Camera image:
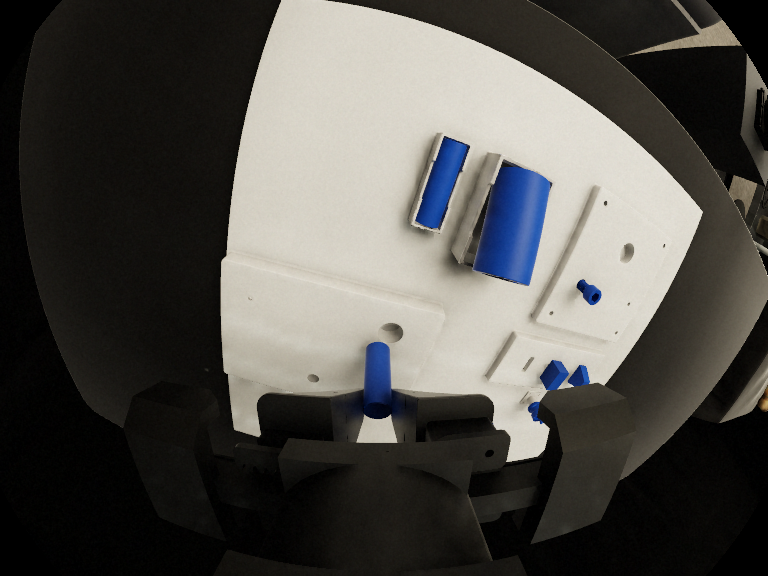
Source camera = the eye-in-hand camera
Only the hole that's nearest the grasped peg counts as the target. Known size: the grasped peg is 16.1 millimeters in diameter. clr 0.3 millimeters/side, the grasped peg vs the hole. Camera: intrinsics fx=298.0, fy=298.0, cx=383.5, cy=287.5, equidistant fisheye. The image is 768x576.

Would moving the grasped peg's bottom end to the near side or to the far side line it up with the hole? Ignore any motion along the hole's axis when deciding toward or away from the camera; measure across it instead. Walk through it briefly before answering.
Leading end at [377, 350], hole at [390, 333]
Gap along the axis ≈ 8.5 mm
Pushed straight in, it lands at [377, 342]
Its miss has a component of 8.4 px to the far side
Scale that way ≈ 1.17 px/mm
Offset = 8.4 / 1.17 = 7.2 mm
So: Near side

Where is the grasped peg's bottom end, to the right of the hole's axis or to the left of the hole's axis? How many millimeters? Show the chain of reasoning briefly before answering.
Leading end at [377, 350], hole at [390, 333]
Gap along the axis ≈ 8.5 mm
Pushed straight in, it lands at [377, 342]
Its miss has a component of 13.1 px left
Scale that way ≈ 1.49 px/mm
Offset = 13.1 / 1.49 = 8.8 mm
So: Left, 8.8 mm

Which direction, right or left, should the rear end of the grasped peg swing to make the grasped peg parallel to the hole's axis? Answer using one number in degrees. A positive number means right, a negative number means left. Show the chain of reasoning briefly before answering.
Leading end at [377, 350]
30 mm back along its center line: [377, 385]
If it were straight, that would be at [377, 383]
The difference has a component of 0.2 px left
At about 1.73 px/mm, that's 0.2 / 1.73 = 0.1 mm
Its rear end leans asin(0.1 / 30) = 0° that way
So: 0

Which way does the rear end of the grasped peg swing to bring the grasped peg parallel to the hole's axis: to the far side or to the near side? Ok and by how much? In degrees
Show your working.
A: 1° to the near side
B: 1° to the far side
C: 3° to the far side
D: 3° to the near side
Leading end at [377, 350]
30 mm back along its center line: [377, 385]
If it were straight, that would be at [377, 383]
The difference has a component of 1.8 px to the far side
At about 1.17 px/mm, that's 1.8 / 1.17 = 1.5 mm
Its rear end leans asin(1.5 / 30) = 3° that way, so its leading end points to the near side
So: D

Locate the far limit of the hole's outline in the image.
[390, 343]

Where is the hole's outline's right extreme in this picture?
[403, 333]

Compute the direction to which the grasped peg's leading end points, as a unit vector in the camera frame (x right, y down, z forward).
[-0.01, -0.52, 0.86]

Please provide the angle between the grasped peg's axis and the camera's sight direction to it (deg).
43°
